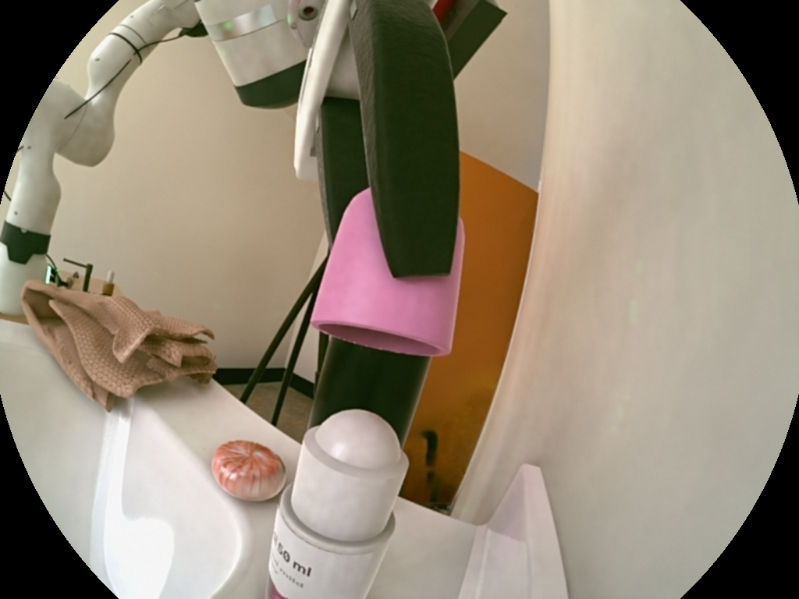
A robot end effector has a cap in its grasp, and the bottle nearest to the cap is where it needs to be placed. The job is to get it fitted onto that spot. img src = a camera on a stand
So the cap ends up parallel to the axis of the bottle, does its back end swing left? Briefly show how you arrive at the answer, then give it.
Bottom at (379, 341)
10 mm back along its center line: (387, 305)
If it were straight, that would be at (390, 304)
The difference has a component of 3.0 px left
At about 3.81 px/mm, that's 3.0 / 3.81 = 0.8 mm
Its back end leans asin(0.8 / 10) = 5° that way, so its bottom points right
So: No
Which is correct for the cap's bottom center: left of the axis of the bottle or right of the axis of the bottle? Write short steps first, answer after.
Bottom at (379, 341), bottle at (367, 414)
Gap along the axis ≈ 20.5 mm
Pushed straight on, it lands at (358, 413)
Its miss has a component of 8.3 px left
Scale that way ≈ 3.71 px/mm
Offset = 8.3 / 3.71 = 2.2 mm
So: Left
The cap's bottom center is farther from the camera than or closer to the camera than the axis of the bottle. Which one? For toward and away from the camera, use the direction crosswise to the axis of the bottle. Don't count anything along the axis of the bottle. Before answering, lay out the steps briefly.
Bottom at (379, 341), bottle at (367, 414)
Gap along the axis ≈ 20.5 mm
Pushed straight on, it lands at (358, 413)
Its miss has a component of 1.7 px closer to the camera
Scale that way ≈ 1.24 px/mm
Offset = 1.7 / 1.24 = 1.4 mm
So: Closer
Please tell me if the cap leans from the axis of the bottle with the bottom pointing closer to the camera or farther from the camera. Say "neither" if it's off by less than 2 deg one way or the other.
Closer
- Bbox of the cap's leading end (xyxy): [309, 320, 450, 356]
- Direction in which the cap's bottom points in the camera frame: [-0.19, 0.94, -0.29]
